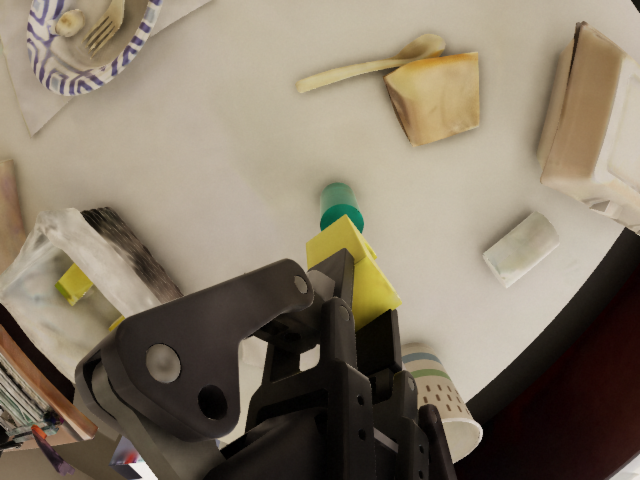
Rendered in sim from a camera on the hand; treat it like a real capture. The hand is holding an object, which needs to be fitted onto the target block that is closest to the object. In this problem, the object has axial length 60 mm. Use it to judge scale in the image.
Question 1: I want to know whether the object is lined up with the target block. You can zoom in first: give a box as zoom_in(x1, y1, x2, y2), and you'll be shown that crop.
zoom_in(260, 160, 440, 340)
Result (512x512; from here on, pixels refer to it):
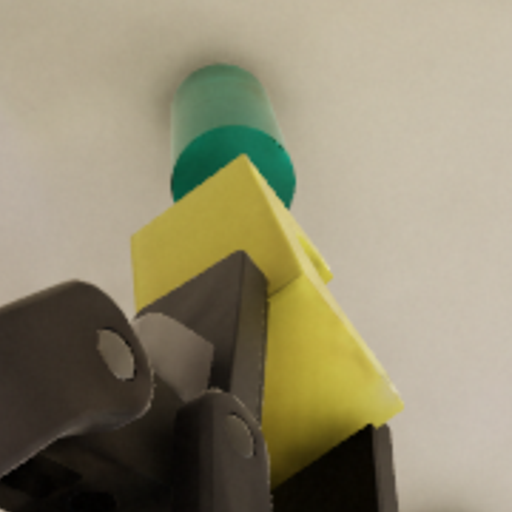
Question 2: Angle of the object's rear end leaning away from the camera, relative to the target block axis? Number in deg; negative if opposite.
-1
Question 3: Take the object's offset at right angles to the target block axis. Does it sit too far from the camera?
Yes.
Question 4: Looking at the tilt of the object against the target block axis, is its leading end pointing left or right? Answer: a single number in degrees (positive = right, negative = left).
-5
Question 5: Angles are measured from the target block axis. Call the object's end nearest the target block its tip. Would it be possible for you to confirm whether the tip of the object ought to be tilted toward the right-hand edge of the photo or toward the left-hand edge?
It ought to be tilted toward the right-hand edge.
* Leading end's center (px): (227, 248)
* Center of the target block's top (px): (233, 186)
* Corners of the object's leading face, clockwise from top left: (128, 238), (244, 152), (323, 257), (212, 336)
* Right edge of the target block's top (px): (296, 177)
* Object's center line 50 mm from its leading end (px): (266, 366)
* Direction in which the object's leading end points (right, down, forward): [-0.07, -0.35, 0.93]
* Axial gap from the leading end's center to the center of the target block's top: 21.1 mm
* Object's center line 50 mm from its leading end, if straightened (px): (242, 376)
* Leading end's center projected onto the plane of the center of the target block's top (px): (223, 210)
